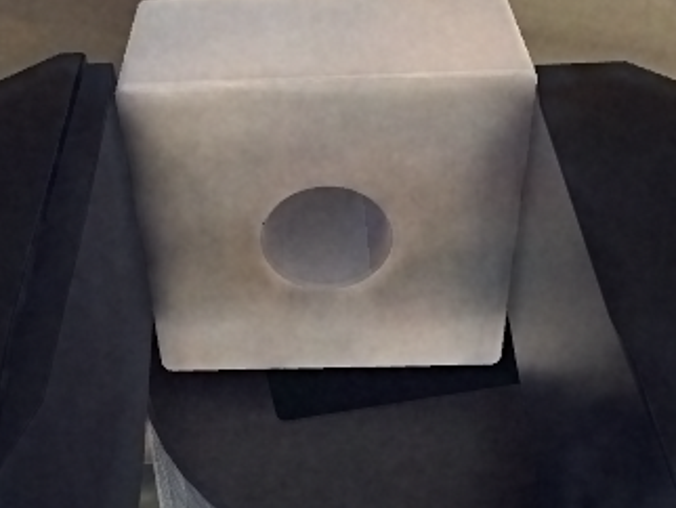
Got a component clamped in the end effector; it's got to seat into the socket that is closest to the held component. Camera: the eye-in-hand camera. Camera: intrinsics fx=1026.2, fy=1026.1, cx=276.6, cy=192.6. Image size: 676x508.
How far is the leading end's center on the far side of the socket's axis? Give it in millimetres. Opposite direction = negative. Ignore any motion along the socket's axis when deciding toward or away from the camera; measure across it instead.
-2.5
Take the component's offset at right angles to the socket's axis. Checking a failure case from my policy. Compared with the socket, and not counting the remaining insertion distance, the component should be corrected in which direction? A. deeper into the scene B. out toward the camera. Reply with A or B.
A
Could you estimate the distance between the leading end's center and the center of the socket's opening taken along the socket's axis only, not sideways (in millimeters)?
4.3 mm
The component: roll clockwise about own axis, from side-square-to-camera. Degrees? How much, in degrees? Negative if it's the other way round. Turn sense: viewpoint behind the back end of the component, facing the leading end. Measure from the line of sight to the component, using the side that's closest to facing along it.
-1
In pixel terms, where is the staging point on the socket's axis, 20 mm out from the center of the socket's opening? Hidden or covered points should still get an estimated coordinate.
(434, 160)
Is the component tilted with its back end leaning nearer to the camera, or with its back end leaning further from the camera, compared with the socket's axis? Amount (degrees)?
Nearer, 1°
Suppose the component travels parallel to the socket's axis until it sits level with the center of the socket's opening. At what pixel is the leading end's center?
(328, 345)
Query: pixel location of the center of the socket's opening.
(423, 331)
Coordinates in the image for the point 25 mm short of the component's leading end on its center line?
(325, 78)
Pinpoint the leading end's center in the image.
(328, 312)
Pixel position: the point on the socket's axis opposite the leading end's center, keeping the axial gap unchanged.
(425, 298)
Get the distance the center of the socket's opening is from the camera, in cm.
10.1 cm
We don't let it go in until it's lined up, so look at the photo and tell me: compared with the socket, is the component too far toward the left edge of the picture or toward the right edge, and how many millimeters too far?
Toward the left edge, 9.0 mm
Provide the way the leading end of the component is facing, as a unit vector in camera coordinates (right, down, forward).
[0.04, 0.81, 0.59]
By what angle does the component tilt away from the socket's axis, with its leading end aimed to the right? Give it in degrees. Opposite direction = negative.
0
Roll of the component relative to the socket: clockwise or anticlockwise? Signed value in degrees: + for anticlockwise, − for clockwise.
-11
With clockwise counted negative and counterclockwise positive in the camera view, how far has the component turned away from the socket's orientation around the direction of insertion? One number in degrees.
-11°
